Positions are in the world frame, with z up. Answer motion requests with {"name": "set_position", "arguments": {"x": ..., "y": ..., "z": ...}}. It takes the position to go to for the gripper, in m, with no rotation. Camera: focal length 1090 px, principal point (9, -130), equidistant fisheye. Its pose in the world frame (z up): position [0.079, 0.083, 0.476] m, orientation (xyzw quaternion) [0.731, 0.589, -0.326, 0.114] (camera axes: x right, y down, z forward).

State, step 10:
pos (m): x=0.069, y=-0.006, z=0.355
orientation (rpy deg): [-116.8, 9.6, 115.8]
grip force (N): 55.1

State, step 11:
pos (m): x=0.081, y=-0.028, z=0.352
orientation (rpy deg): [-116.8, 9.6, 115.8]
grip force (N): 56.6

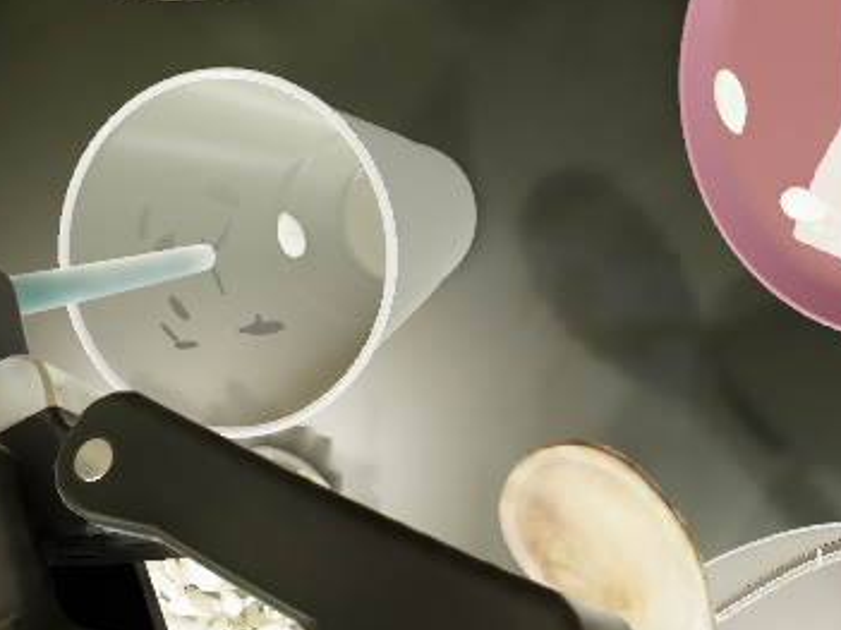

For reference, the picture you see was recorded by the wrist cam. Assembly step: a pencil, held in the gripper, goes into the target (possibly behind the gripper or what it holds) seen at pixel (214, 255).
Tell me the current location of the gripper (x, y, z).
x=0.081, y=-0.028, z=0.352

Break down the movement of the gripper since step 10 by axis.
x=0.012, y=-0.022, z=-0.003

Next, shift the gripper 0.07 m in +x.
{"name": "set_position", "arguments": {"x": 0.151, "y": -0.028, "z": 0.352}}
